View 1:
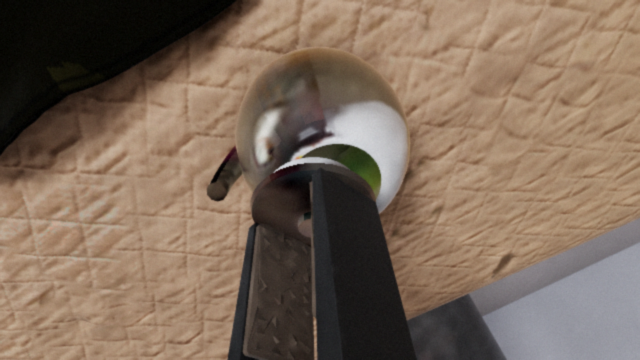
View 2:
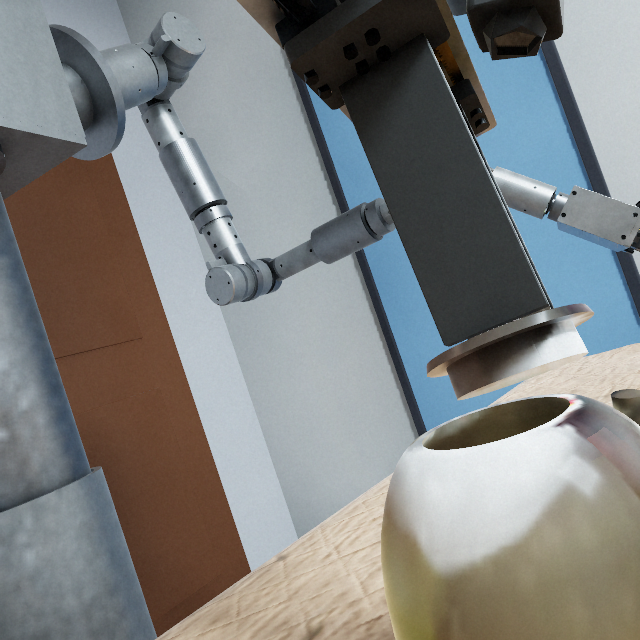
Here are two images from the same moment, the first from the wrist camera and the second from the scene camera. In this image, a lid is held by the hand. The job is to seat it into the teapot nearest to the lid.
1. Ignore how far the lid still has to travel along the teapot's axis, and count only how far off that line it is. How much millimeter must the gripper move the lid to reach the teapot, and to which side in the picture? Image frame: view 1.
8.8 mm to the right
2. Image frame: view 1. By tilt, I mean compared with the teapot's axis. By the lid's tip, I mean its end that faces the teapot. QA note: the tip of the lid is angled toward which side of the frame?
Right
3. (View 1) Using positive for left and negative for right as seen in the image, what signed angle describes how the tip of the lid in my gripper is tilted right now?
-7°
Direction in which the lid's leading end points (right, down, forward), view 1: [-0.04, -0.71, 0.71]
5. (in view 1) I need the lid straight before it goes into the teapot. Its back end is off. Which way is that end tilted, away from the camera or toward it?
Away from the camera.
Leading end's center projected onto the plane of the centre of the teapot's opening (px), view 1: (310, 179)
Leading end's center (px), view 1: (312, 191)
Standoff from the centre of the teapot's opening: 9.0 mm
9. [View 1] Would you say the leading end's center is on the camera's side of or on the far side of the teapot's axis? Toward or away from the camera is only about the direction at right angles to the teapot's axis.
Camera's side
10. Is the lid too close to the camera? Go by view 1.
Yes.
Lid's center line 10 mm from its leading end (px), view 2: (505, 342)
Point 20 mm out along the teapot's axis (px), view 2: (468, 351)
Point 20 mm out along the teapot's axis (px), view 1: (342, 216)
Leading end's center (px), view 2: (520, 377)
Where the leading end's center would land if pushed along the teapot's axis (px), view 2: (532, 409)
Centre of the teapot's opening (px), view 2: (493, 422)
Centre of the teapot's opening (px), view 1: (334, 186)
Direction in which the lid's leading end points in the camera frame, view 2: [0.31, 0.91, -0.27]
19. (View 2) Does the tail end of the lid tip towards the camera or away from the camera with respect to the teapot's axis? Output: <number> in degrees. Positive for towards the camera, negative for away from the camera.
-13
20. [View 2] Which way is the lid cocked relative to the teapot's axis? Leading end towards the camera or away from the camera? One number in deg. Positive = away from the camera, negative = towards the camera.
-13
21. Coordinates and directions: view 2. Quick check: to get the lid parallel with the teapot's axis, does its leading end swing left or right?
Left
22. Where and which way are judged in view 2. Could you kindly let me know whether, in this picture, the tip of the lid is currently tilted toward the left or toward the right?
The tip is tilted toward the right.
